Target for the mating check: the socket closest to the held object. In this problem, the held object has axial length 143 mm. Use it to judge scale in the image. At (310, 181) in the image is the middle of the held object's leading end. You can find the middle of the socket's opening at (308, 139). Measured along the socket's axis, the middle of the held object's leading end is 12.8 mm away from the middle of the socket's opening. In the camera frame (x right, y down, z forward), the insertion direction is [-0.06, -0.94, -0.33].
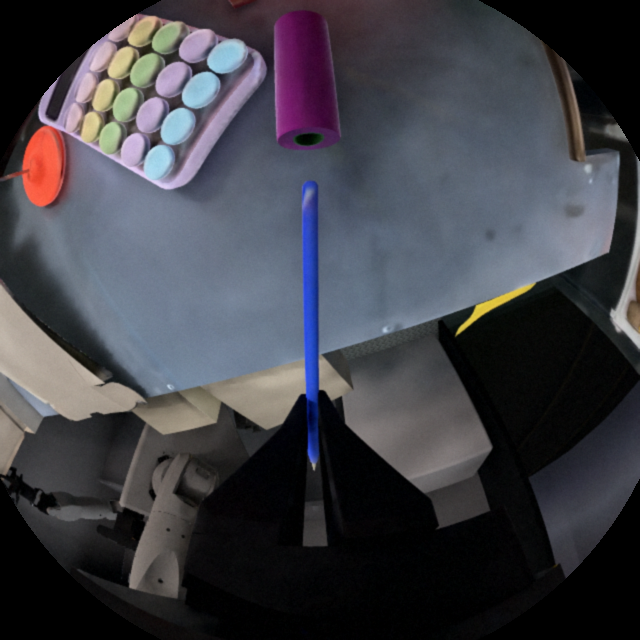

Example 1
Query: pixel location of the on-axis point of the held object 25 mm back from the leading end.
(310, 247)
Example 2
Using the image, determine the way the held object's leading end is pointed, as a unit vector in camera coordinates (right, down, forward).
[0.00, -0.95, -0.31]
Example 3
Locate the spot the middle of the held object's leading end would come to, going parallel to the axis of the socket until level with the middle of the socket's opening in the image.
(308, 149)
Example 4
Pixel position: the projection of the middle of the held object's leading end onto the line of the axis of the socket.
(311, 174)
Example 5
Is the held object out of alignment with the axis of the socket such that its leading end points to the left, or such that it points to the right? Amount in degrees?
3.6° right
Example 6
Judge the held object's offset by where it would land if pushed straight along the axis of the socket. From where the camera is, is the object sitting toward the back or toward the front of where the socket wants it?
back
